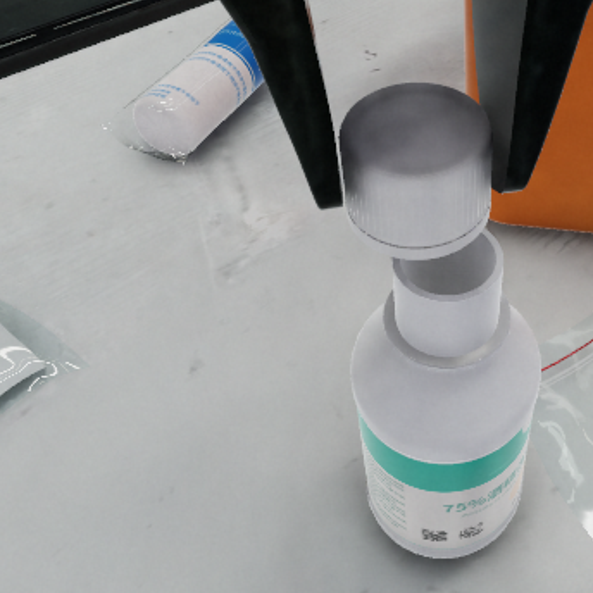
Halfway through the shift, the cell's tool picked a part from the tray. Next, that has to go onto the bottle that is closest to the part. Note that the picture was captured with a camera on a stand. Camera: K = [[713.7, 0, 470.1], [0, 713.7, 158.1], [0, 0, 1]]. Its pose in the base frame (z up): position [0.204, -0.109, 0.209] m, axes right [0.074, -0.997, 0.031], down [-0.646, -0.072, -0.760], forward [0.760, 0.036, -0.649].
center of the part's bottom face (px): [418, 203]
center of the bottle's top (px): [448, 256]
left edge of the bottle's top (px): [391, 257]
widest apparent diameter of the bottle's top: 111 px
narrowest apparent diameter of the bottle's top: 84 px
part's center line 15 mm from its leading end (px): [416, 147]
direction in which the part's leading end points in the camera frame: [-0.02, 0.72, 0.69]
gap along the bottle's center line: 12 mm
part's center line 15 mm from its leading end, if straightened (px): [417, 144]
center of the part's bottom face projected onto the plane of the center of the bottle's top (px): [419, 246]
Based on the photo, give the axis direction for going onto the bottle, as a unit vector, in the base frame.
[0.00, 0.00, -1.00]
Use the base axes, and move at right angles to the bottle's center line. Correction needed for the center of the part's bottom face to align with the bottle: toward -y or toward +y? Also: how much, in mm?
-y, 6 mm
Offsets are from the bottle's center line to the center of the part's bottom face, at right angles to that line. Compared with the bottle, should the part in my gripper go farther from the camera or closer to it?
It should go closer to the camera.
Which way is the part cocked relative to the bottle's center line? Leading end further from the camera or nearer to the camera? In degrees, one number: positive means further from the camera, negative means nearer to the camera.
3.3
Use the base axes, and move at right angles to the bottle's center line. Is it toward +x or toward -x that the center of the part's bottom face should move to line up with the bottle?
-x
